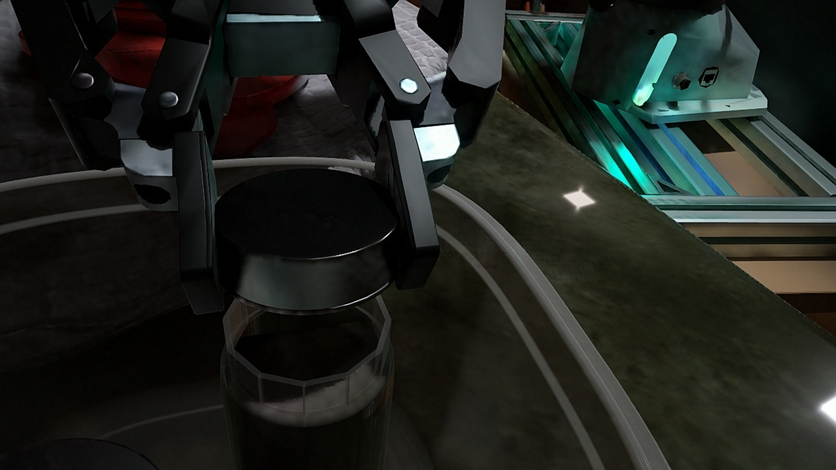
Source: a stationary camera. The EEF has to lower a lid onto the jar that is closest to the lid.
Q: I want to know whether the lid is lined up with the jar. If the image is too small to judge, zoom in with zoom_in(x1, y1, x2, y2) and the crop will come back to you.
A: zoom_in(90, 110, 440, 460)
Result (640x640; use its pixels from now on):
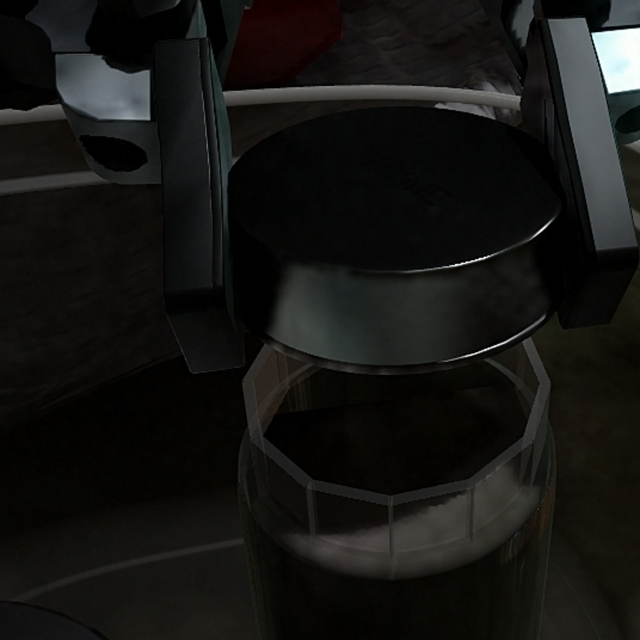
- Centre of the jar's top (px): (399, 382)
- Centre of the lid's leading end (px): (402, 270)
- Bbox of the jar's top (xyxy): [244, 283, 549, 503]
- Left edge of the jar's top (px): (241, 388)
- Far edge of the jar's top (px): (397, 282)
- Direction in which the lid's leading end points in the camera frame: [-0.06, 0.85, 0.52]
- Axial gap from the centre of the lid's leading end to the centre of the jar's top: 4 mm
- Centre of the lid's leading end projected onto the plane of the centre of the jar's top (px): (403, 295)
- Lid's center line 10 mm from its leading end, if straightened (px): (402, 210)
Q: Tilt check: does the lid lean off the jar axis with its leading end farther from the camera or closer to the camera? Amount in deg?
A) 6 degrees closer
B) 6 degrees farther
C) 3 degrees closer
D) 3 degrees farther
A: A
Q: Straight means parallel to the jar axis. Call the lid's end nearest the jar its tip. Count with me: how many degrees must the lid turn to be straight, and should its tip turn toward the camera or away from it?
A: 6 degrees, away from the camera.
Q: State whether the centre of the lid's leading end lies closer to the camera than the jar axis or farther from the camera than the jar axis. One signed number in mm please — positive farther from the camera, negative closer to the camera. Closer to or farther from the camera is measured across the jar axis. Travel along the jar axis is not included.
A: 16
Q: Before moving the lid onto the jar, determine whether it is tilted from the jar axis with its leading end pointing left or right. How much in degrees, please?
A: 1 degree right
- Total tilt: 7 degrees
